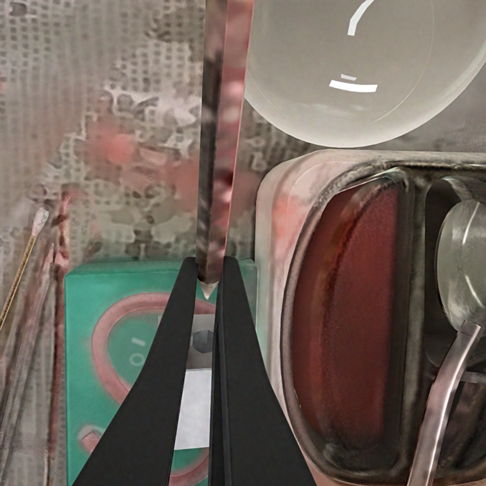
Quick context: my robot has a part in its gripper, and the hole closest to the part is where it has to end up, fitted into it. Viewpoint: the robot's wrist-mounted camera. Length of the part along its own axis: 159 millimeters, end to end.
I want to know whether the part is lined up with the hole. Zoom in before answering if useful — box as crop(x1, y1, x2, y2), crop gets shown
crop(110, 150, 330, 370)
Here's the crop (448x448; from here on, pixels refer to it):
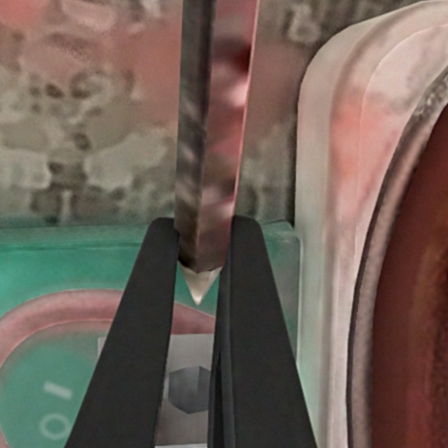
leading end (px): (197, 302)
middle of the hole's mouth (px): (194, 389)
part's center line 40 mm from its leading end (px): (215, 79)
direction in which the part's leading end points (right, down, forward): [-0.11, 0.65, 0.75]
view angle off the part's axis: 34 degrees
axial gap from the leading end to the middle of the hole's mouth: 14 mm
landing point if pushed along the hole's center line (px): (191, 375)
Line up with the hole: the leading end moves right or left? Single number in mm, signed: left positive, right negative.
0
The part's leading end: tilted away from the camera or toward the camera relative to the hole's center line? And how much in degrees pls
away, 14 degrees
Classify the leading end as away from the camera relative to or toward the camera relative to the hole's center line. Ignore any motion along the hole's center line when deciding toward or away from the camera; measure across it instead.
away
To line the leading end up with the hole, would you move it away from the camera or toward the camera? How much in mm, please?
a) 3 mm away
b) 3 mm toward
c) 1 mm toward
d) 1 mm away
b
